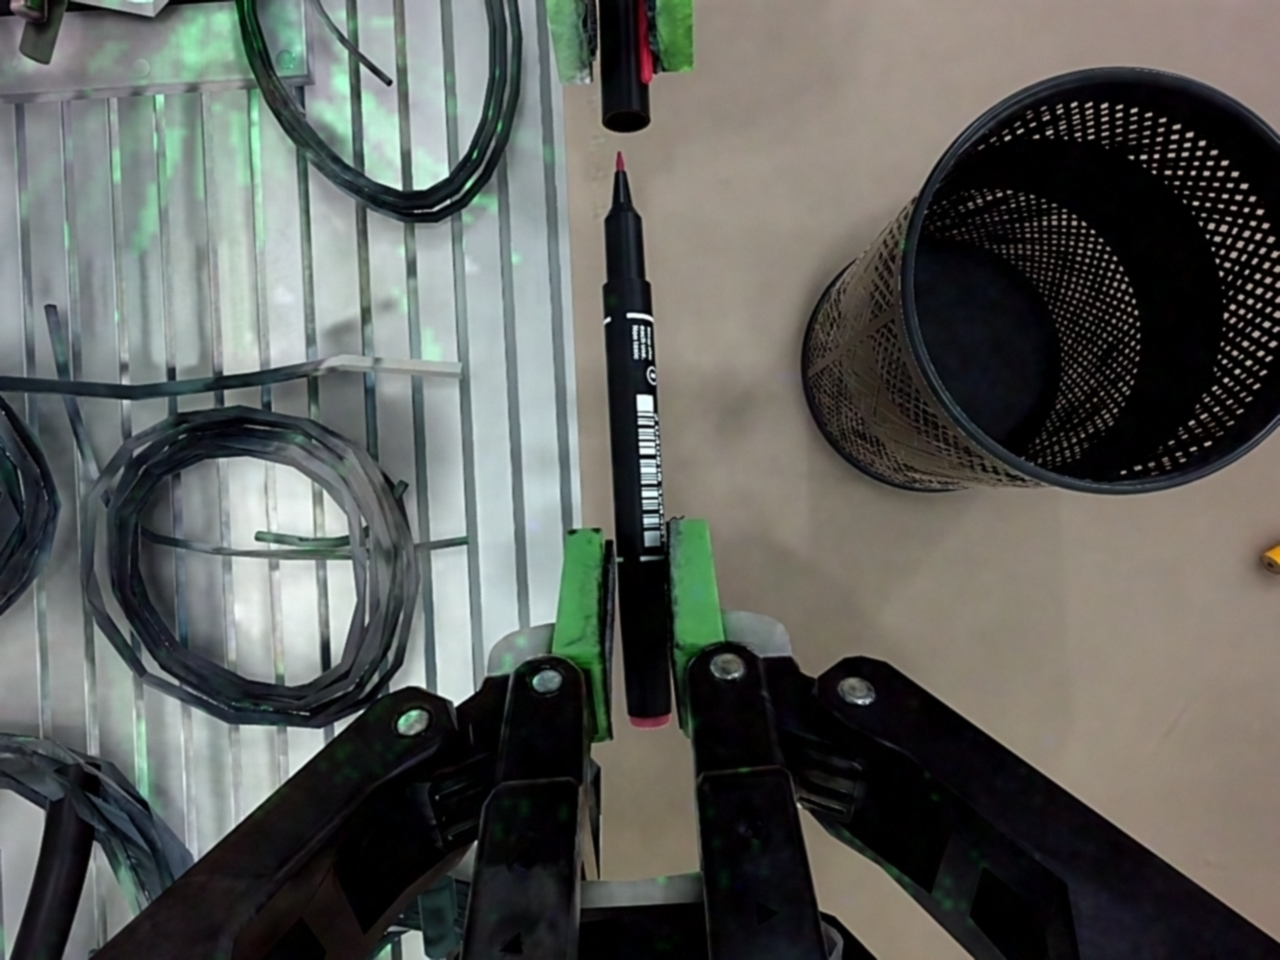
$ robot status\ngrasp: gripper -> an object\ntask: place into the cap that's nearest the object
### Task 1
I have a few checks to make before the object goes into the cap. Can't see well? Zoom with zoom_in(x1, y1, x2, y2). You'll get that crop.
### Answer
zoom_in(540, 90, 730, 280)
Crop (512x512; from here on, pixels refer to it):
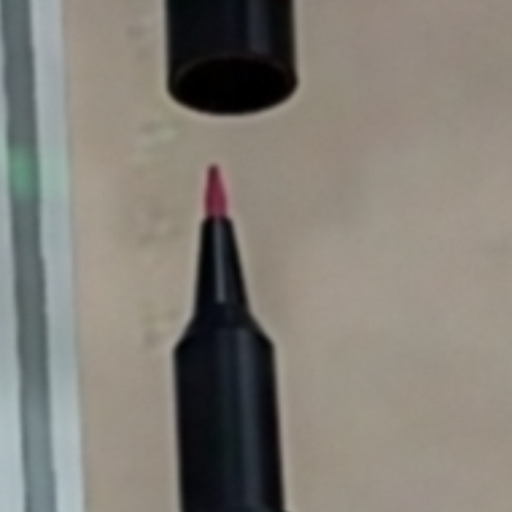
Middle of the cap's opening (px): (232, 85)
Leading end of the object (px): (213, 165)
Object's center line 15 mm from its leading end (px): (223, 340)
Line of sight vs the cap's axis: 64°
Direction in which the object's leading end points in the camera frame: [-0.05, -0.99, 0.09]
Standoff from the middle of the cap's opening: 6 mm
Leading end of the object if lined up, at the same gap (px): (234, 154)
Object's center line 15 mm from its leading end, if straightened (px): (220, 346)
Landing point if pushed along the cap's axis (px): (211, 96)
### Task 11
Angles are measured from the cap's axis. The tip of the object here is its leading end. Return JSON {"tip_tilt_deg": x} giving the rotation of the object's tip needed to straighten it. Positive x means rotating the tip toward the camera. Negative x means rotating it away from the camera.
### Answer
{"tip_tilt_deg": 5}
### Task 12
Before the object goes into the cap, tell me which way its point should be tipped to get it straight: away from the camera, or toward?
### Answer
Toward
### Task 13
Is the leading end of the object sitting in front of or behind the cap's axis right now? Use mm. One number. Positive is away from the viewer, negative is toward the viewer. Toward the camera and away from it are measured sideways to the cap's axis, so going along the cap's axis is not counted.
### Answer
2
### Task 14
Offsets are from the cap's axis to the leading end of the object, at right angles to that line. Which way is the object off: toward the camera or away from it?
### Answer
Away from the camera, 2 mm.
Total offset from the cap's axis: 3 mm
